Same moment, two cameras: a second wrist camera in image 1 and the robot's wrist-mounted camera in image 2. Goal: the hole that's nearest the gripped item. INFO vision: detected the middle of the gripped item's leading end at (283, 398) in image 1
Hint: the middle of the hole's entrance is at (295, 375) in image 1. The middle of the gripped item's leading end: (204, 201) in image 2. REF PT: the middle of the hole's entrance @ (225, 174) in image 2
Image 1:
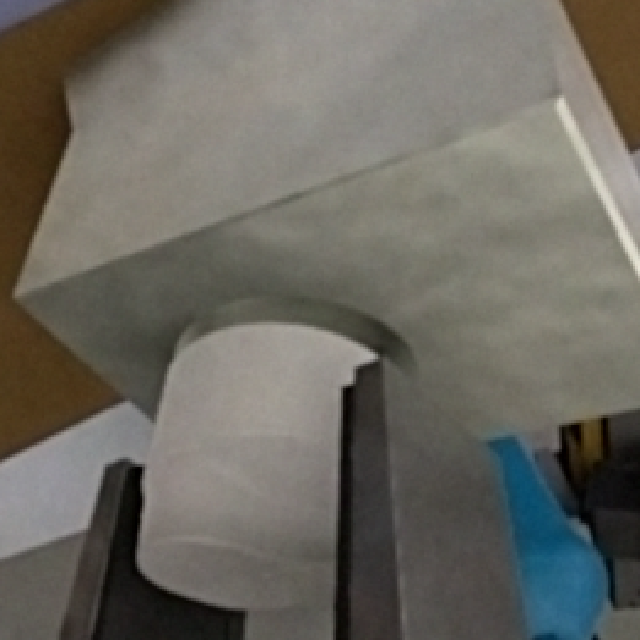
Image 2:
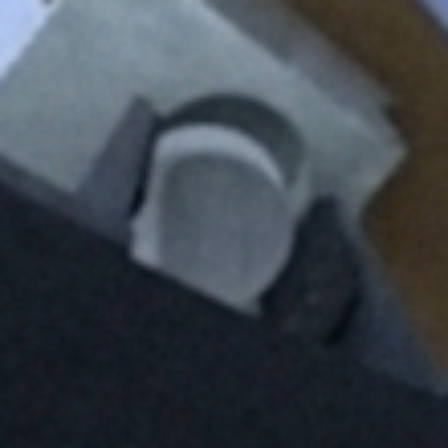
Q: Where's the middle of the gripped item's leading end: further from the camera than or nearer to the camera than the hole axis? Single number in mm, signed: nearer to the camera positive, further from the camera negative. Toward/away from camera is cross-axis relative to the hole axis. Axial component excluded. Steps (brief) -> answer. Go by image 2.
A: Image 2: leading end at (204, 201), hole at (225, 174)
Image 1: leading end at (283, 398), hole at (295, 375)
Let g be the gap along the axis, d the offset away from image 2's camera, and s the offset to the right in image 2
s ≈ -4.4 mm
In image 2 it looks 5.1 mm out along the axis: 0.33 g + 0.94 d + 0.03 s = 5.1
In image 1 it looks 3.2 mm out along the axis: 0.81 g - 0.19 d + 0.55 s = 3.2
Solving: g = 7.6 mm, d = 2.9 mm
=> -2.9
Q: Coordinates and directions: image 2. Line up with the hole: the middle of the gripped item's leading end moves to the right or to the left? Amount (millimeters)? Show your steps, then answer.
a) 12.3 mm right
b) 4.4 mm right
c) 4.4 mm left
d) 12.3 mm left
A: Leading end at (204, 201), hole at (225, 174)
Gap along the axis ≈ 7.6 mm
Pushed straight in, it lands at (204, 188)
Its miss has a component of 21.5 px to the left
Scale that way ≈ 4.92 px/mm
Offset = 21.5 / 4.92 = 4.4 mm
=> b
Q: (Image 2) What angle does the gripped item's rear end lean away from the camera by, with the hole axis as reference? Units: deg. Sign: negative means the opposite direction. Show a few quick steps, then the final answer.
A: If it were straight, the gripped item would be seen about 21° from end-on
It's seen about 21° from end-on
Its rear end leans 21 - 21 = 0°
=> 0
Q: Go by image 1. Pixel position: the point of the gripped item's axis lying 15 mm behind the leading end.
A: (273, 500)
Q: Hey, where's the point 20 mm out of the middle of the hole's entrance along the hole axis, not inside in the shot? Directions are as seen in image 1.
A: (284, 503)
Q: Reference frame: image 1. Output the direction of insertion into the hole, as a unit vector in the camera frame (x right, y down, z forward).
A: [0.12, -0.70, 0.71]
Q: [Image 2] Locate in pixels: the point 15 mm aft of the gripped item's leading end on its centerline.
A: (203, 231)
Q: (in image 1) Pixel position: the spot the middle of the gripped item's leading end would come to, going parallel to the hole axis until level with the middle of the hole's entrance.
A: (287, 352)
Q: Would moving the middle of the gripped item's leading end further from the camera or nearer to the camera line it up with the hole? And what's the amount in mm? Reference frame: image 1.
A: further, 5.1 mm
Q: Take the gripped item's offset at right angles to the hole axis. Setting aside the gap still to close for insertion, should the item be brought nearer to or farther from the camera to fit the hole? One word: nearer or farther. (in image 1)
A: farther
